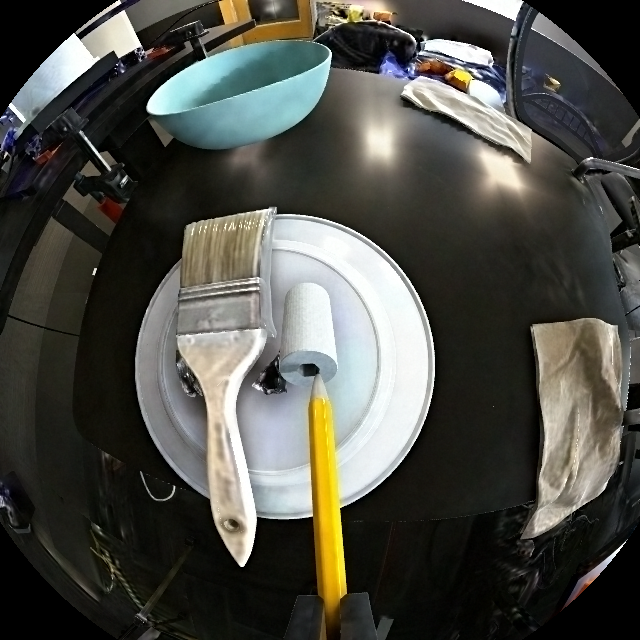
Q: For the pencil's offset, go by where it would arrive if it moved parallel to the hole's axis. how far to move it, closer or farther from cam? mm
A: farther, 1.7 mm
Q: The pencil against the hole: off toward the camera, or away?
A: toward the camera
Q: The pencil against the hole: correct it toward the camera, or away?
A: away
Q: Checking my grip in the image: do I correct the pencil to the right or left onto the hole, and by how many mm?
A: Left, 3.2 mm
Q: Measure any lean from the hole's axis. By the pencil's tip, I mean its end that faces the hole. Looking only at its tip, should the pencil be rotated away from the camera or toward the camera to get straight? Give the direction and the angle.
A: Away from the camera, 5.6°
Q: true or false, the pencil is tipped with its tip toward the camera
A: true
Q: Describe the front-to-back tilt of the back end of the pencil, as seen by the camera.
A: Leaning away from the camera
